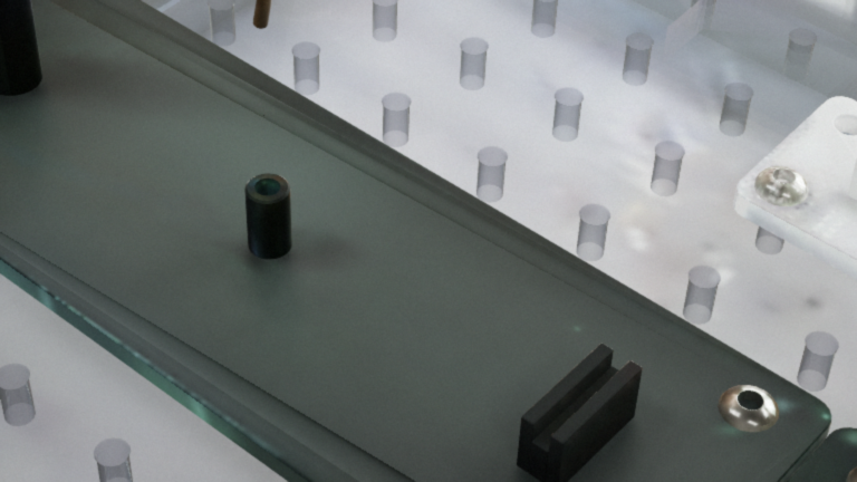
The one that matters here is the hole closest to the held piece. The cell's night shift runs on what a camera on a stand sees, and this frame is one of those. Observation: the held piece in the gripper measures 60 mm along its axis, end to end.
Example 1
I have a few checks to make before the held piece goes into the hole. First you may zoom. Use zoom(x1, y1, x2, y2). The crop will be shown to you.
zoom(110, 0, 430, 320)
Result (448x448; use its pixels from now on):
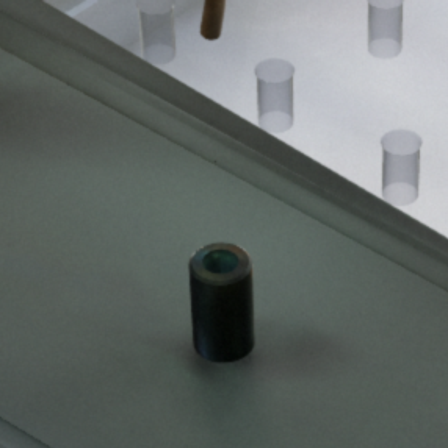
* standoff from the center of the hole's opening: 34.4 mm
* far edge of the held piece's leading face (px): (210, 25)
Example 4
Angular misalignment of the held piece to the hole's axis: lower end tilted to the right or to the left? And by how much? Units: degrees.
left, 8.2 degrees
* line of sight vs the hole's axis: 47.9 degrees
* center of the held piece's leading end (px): (210, 33)
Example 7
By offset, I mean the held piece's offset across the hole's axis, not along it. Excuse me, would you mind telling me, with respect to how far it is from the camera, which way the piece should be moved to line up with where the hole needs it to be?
Nearer the camera
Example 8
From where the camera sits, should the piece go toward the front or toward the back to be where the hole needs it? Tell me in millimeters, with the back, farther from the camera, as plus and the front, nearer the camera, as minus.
-1.7 mm
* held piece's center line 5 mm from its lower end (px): (215, 3)
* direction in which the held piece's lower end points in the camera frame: [-0.19, 0.59, 0.78]
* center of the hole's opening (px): (220, 261)
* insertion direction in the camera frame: [-0.03, 0.72, 0.69]
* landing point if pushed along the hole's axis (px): (220, 252)
